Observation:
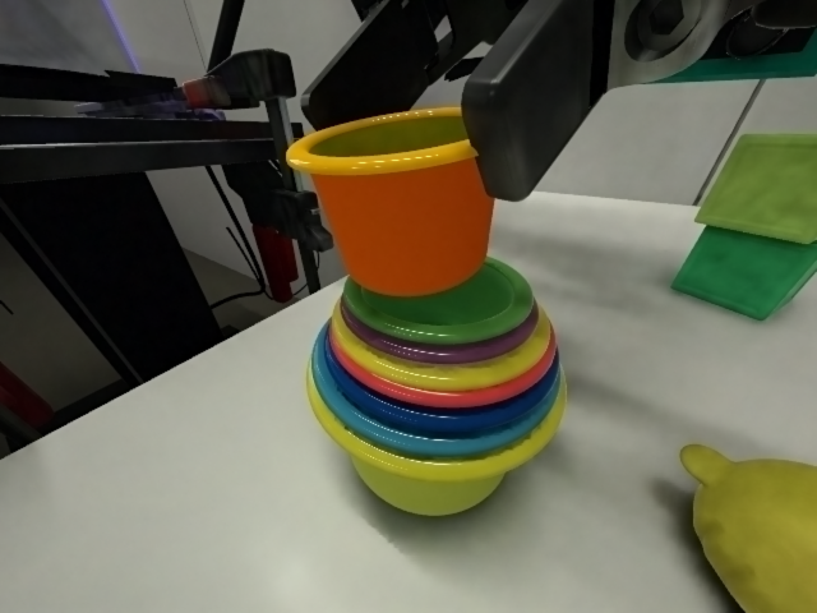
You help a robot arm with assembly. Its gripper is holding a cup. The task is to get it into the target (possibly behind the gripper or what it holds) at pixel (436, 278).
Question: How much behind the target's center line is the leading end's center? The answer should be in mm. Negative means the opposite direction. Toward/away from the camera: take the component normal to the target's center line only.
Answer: 5
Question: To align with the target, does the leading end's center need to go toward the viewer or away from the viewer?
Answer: Toward
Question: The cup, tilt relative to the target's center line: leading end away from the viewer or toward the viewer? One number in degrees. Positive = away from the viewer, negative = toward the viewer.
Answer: 10
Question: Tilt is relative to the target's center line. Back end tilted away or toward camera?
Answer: toward
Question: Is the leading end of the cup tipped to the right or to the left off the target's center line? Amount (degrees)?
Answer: Right, 6 degrees
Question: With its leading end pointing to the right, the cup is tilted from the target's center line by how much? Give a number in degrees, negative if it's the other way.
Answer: 6
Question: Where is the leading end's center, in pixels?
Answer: (415,257)
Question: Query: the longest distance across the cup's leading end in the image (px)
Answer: 132 px
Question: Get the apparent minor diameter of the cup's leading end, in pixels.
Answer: 72 px
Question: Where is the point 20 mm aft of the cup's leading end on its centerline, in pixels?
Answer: (408,191)
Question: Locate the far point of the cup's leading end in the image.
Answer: (417,227)
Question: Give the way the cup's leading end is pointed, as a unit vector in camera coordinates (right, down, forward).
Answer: [0.11, 0.74, 0.67]
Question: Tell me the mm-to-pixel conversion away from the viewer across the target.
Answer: 1.5
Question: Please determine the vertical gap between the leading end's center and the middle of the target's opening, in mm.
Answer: 5 mm
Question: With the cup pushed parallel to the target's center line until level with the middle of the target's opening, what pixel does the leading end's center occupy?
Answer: (415,271)
